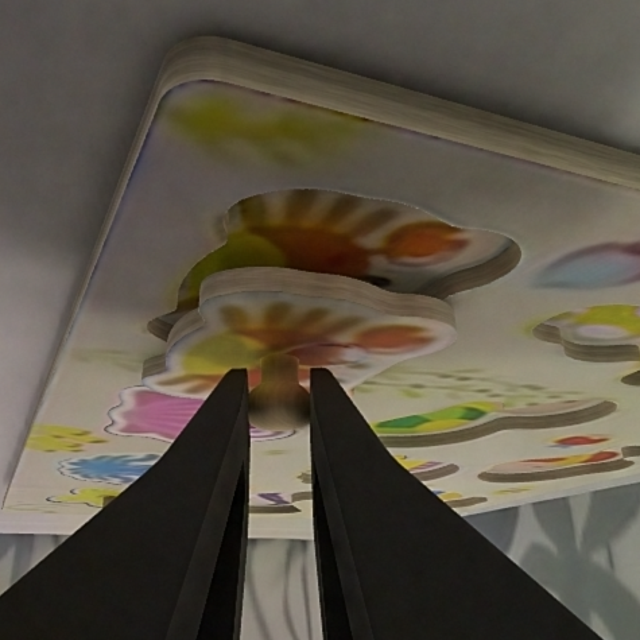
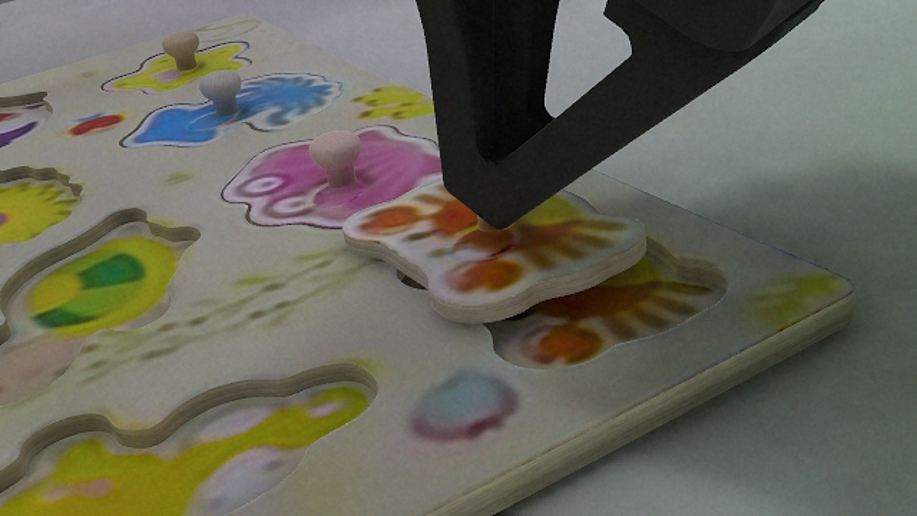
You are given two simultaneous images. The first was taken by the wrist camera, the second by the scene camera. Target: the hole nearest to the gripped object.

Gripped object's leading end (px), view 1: [287, 343]
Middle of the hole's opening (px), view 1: [318, 298]
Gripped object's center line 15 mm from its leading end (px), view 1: [286, 427]
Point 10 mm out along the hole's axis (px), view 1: [320, 360]
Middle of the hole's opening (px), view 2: [551, 274]
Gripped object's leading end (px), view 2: [487, 243]
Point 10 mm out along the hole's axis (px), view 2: [545, 225]
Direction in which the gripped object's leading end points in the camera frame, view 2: [0.15, 0.89, 0.43]
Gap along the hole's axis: 0.9 mm
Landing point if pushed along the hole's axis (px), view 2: [488, 247]
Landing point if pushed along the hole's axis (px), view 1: [287, 338]

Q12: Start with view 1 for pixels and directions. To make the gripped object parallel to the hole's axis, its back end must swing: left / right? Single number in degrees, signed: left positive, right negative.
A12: -0.7

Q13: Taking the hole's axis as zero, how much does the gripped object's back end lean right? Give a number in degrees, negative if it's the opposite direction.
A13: -0.7

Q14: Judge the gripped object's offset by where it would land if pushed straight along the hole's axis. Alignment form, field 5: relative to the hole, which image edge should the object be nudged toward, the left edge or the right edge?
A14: Right edge

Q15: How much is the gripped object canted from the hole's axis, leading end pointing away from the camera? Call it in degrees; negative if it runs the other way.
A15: 0.0

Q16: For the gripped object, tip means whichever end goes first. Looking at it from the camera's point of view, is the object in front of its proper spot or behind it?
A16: behind

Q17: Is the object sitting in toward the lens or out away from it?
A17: out

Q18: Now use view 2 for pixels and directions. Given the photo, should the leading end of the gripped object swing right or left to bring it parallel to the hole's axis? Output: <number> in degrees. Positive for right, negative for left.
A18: 0.4
